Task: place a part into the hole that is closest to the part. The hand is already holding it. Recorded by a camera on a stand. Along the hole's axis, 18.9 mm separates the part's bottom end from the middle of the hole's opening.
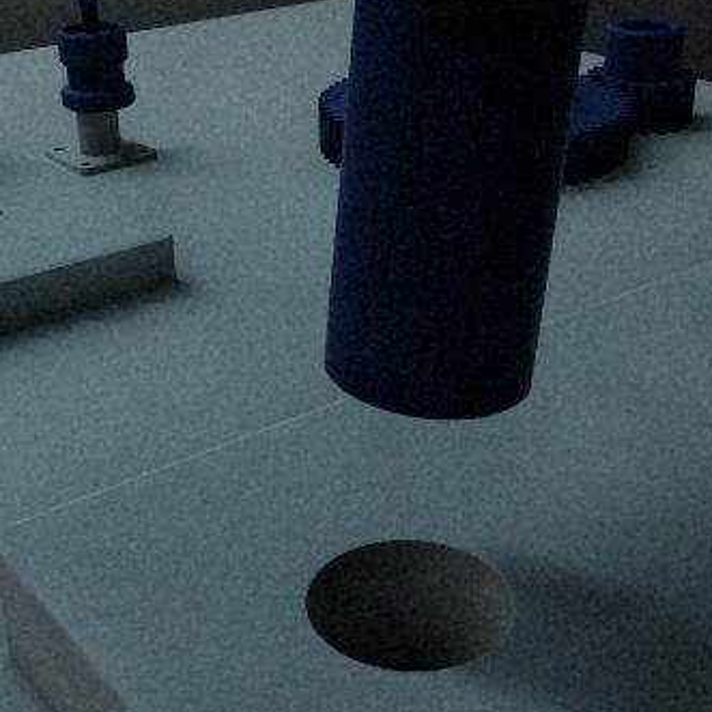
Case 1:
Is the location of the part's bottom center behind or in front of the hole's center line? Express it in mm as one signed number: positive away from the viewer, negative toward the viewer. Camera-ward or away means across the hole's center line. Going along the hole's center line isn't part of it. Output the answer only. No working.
+3

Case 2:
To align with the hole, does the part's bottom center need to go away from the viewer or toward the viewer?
toward

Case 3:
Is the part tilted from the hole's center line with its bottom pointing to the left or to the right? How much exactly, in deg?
5° left

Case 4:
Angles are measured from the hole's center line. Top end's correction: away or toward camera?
toward

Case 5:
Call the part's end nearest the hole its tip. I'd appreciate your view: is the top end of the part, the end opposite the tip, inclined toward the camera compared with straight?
No
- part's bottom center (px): (426, 376)
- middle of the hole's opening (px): (410, 599)
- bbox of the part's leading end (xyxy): [323, 336, 530, 423]
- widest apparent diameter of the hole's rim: 207 px
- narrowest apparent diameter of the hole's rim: 130 px
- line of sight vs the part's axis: 66°
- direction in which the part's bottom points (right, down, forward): [-0.08, 0.93, 0.36]
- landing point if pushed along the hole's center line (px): (422, 575)
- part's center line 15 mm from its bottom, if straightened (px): (429, 194)
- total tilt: 7°
